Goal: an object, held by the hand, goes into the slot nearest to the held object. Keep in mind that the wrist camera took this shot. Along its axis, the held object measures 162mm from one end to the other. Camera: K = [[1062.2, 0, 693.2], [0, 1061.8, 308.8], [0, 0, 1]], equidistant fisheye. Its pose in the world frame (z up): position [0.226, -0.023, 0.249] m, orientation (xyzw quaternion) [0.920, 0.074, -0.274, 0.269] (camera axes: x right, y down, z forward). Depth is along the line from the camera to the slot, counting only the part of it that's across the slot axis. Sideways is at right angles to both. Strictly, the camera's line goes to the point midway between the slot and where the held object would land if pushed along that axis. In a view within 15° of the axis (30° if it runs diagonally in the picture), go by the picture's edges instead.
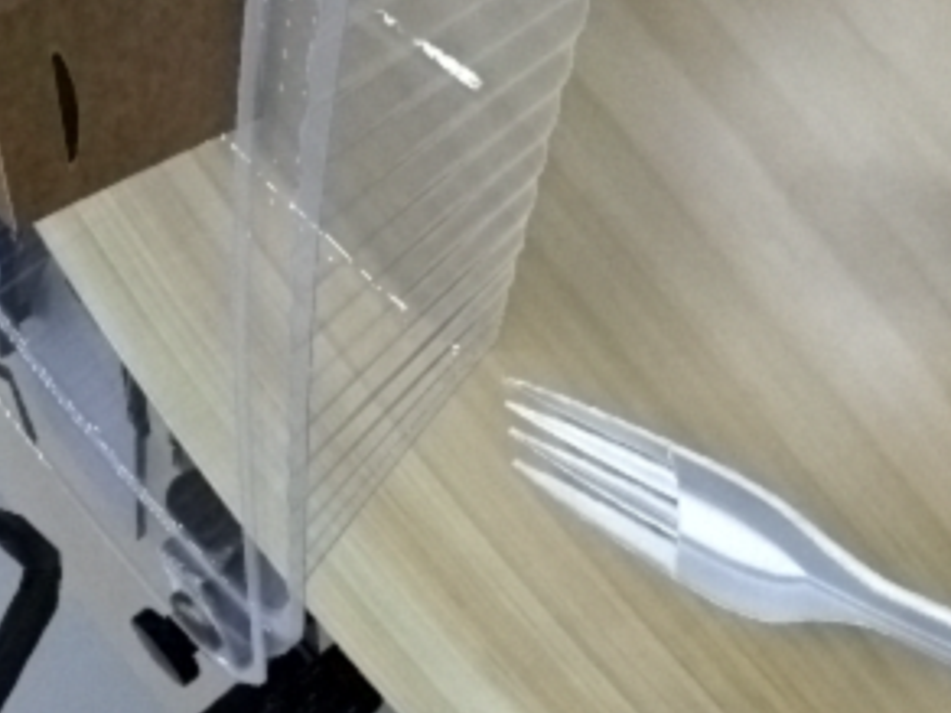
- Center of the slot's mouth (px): (68, 106)
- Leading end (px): (507, 417)
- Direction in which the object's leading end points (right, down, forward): [-0.79, -0.31, 0.52]
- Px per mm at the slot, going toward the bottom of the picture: 4.5
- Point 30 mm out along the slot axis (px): (134, 152)
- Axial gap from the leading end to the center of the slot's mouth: 126 mm
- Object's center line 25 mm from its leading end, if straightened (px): (629, 493)
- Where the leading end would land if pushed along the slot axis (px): (107, 149)

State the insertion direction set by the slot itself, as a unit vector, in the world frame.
[-0.98, 0.18, 0.00]

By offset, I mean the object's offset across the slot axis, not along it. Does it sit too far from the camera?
Yes.

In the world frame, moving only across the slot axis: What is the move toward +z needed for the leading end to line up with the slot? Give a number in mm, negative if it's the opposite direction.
8

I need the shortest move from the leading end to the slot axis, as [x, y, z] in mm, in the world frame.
[2.7, 14.4, 7.9]

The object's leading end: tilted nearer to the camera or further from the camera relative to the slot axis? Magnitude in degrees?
11 degrees further

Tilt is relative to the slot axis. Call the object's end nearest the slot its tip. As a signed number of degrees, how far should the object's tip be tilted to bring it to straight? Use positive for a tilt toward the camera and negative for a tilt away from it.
+11°

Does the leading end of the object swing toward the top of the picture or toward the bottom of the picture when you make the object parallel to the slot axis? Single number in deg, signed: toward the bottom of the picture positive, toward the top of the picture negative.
-3

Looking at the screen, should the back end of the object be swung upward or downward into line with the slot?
downward

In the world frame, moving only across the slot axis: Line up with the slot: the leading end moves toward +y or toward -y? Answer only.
+y

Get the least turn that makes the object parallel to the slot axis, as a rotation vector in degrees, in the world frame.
[1, 4, -11]
